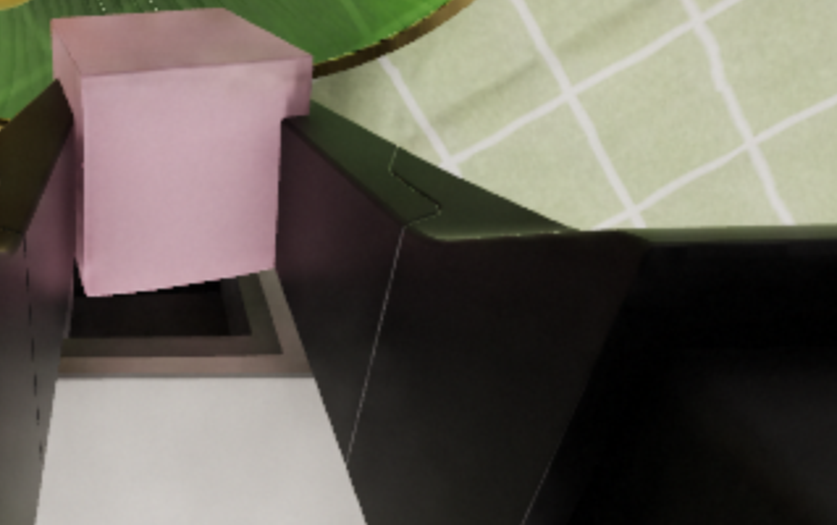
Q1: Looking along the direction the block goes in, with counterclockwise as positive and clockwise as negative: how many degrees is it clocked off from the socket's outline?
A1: 12.7°

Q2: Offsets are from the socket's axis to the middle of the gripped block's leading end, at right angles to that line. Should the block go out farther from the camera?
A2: Yes

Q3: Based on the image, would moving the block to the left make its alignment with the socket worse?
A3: No

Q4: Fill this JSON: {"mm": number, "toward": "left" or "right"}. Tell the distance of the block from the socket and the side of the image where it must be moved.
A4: {"mm": 2.9, "toward": "left"}

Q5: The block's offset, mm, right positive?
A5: 2.9 mm

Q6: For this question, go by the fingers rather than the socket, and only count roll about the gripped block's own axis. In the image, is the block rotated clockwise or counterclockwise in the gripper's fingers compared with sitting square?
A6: counterclockwise

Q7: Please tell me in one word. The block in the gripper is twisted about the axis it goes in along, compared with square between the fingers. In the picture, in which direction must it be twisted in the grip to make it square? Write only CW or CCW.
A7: CW
